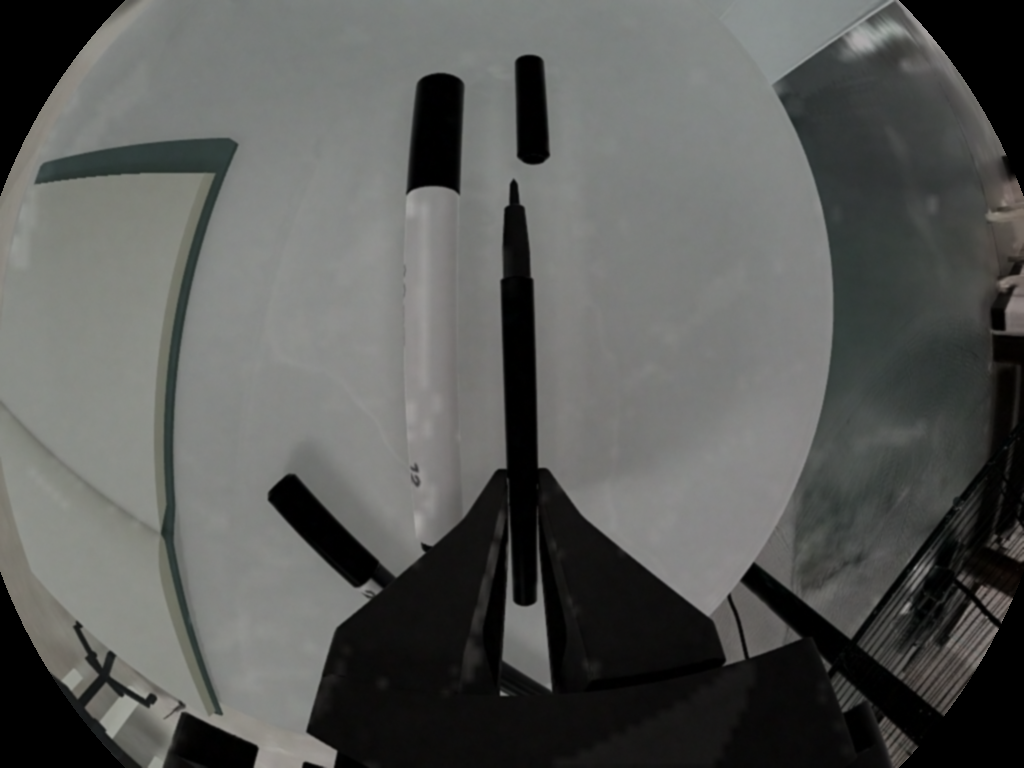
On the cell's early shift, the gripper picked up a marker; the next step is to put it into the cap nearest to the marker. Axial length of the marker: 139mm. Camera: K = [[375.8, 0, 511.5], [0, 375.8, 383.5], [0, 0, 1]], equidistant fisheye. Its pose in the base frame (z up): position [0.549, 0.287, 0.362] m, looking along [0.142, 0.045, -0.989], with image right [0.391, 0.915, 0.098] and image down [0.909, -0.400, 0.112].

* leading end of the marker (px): (513, 178)
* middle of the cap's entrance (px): (533, 159)
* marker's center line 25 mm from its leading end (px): (516, 256)
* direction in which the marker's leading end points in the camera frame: [-0.03, -0.99, -0.12]
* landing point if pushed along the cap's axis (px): (513, 158)

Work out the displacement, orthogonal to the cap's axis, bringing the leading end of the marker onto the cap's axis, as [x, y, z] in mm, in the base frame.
[2.4, 5.8, 0.1]

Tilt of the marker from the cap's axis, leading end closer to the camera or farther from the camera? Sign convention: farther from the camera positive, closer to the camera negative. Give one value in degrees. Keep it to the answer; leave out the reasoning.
-1

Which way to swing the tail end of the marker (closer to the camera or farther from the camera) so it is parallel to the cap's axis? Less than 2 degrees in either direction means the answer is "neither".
neither

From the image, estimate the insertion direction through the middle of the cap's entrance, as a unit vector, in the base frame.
[-0.93, 0.38, 0.00]

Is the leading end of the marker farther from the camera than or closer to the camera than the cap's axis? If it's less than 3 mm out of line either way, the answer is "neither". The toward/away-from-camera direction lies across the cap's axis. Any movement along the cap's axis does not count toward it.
neither

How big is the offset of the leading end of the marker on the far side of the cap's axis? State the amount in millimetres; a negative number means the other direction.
-0.8

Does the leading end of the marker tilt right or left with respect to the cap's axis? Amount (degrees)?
1 degree left
